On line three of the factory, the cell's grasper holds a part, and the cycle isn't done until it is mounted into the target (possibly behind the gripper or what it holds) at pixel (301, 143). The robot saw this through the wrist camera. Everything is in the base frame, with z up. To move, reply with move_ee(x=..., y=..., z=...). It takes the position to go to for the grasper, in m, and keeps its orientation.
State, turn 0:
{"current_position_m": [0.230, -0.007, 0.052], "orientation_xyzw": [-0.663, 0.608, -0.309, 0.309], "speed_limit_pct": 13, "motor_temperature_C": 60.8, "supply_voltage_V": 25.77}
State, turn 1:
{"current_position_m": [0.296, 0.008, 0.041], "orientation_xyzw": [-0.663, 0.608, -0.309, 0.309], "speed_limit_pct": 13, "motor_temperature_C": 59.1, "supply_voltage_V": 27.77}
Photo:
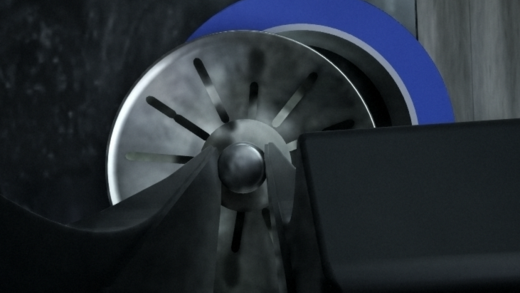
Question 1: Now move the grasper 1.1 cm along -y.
move_ee(x=0.296, y=-0.003, z=0.041)
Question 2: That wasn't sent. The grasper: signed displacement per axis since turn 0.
[0.066, 0.015, -0.011]
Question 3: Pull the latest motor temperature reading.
59.1 C
